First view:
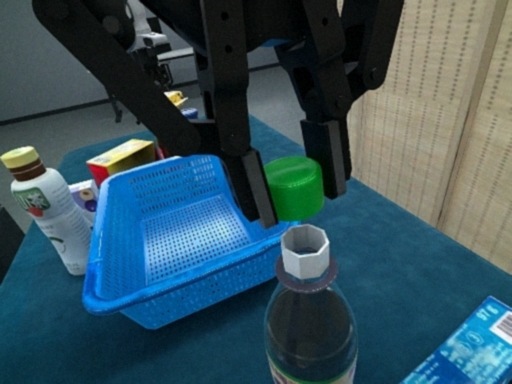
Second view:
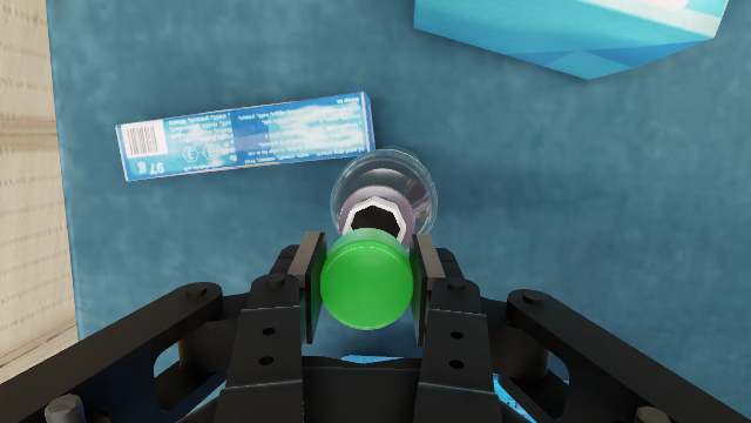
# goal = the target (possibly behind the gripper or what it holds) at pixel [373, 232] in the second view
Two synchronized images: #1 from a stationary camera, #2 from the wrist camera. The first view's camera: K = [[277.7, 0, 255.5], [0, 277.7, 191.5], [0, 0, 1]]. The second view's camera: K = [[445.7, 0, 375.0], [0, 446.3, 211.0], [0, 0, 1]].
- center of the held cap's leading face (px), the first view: (293, 202)
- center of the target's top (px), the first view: (304, 239)
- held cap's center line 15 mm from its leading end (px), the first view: (289, 177)
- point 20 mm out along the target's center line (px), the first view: (302, 208)
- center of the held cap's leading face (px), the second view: (367, 269)
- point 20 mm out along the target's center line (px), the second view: (369, 243)
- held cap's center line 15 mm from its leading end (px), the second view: (366, 283)
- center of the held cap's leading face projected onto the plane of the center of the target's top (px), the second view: (371, 256)
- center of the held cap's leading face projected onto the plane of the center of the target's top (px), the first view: (295, 228)

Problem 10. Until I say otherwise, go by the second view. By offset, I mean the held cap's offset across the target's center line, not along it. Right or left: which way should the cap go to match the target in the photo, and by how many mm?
Right, 0.8 mm

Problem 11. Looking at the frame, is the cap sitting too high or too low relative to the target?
Too low

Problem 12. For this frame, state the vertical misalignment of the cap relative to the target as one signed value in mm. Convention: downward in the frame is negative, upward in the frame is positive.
-10.0 mm

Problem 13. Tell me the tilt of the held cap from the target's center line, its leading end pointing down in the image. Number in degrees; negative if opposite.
-1

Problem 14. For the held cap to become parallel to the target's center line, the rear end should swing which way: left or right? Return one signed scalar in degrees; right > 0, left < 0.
-4

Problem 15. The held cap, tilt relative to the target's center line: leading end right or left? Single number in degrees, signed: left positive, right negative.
4
